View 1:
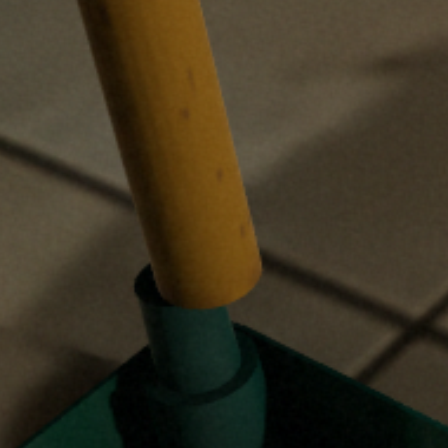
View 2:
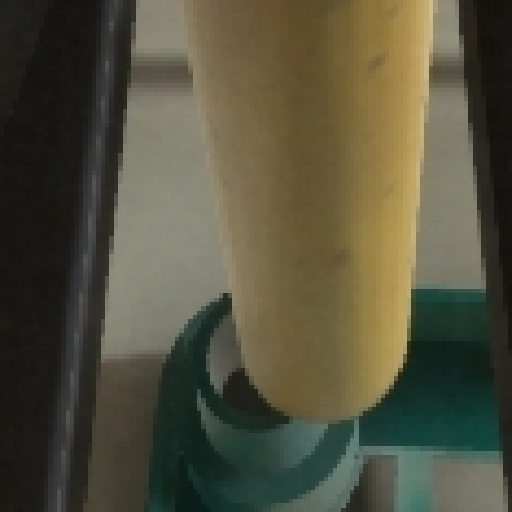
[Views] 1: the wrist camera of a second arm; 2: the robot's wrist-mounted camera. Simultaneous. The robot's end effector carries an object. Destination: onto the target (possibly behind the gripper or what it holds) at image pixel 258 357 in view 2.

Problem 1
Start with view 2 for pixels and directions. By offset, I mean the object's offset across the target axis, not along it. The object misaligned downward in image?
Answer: No
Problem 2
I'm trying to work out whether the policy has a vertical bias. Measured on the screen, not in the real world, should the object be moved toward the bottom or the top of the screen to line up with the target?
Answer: Bottom
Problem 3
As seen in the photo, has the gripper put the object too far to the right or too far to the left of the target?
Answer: It has put it too far to the right.
